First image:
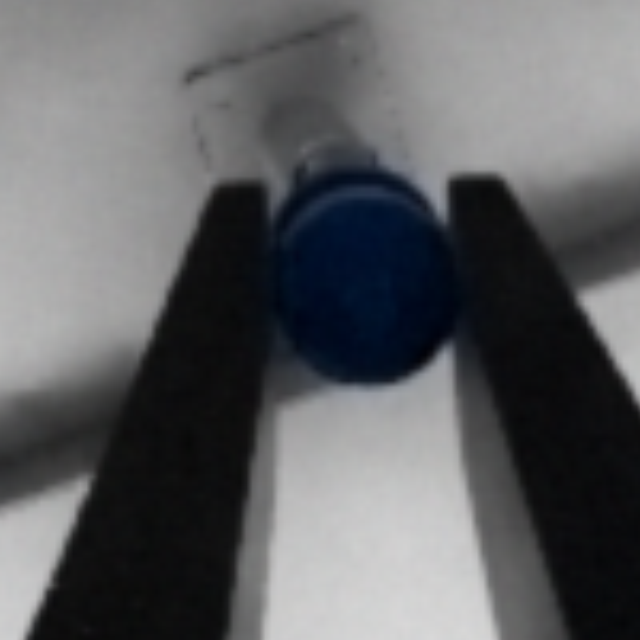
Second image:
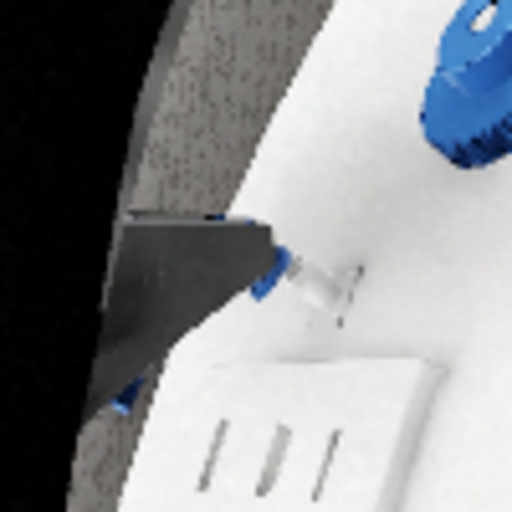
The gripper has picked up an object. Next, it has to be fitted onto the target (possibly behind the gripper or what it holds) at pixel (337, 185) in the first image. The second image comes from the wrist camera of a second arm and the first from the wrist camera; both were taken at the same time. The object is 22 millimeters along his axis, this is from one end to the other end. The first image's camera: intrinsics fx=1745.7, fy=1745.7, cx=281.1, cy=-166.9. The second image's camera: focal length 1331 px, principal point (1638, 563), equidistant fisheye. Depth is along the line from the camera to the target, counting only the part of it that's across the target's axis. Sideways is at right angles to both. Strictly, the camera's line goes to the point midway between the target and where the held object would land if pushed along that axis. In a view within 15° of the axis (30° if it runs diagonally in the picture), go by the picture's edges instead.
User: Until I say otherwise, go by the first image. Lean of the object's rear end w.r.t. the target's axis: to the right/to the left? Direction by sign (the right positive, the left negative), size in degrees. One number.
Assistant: -9.1

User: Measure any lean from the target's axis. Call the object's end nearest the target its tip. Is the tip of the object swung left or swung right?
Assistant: It's swung right.

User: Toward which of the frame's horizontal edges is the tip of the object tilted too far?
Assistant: Toward the bottom edge

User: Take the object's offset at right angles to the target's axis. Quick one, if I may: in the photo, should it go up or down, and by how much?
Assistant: Up, 4.5 mm

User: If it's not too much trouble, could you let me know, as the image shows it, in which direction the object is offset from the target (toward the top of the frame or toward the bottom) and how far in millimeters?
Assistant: Toward the bottom of the frame, 4.5 mm
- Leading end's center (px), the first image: (355, 254)
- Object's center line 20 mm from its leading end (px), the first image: (373, 307)
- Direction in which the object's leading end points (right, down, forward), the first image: [-0.02, 0.06, 1.00]
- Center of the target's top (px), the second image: (293, 268)
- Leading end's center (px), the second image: (274, 277)
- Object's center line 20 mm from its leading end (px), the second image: (222, 225)
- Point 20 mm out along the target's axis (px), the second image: (239, 228)
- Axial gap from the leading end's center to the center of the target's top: 4.1 mm
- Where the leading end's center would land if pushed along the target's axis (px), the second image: (284, 285)
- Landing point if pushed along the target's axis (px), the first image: (344, 238)
